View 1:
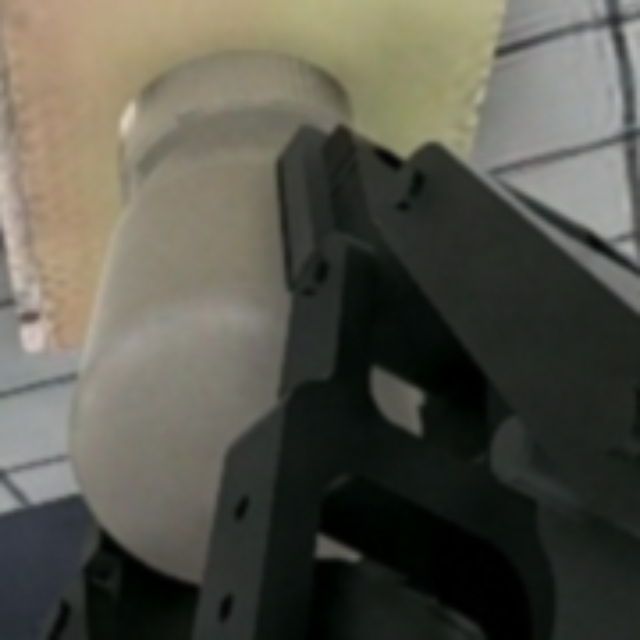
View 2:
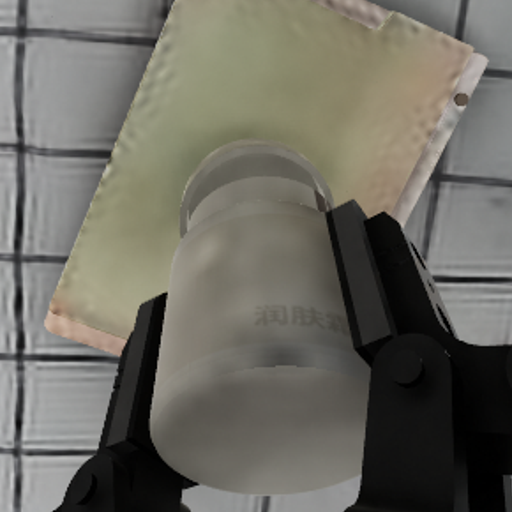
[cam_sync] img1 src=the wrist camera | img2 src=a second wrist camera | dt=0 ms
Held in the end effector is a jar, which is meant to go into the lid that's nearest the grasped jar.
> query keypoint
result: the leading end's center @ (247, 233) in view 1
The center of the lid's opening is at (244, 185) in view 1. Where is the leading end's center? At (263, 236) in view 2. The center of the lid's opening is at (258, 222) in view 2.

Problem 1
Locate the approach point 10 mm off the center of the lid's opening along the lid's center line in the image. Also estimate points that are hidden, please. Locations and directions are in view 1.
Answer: (249, 229)
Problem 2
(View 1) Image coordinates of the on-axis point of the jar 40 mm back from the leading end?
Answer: (244, 386)
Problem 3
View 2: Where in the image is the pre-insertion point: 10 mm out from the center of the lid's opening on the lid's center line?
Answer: (261, 235)
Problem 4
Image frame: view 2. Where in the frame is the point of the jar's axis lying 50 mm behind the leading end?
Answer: (275, 421)
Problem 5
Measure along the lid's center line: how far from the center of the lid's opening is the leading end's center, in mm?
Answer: 10.8 mm
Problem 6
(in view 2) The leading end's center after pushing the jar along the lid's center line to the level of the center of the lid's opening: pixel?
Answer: (259, 223)
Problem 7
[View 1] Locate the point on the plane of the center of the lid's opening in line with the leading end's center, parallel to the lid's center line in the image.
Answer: (242, 185)
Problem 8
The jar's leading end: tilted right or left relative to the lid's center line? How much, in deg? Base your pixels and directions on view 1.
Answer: Right, 4°
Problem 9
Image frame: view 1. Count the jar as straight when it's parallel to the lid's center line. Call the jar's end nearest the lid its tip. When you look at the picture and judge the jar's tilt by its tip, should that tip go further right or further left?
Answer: The tip should go further left.
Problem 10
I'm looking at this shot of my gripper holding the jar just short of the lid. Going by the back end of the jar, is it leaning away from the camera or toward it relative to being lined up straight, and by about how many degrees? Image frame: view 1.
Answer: Toward the camera, 22°
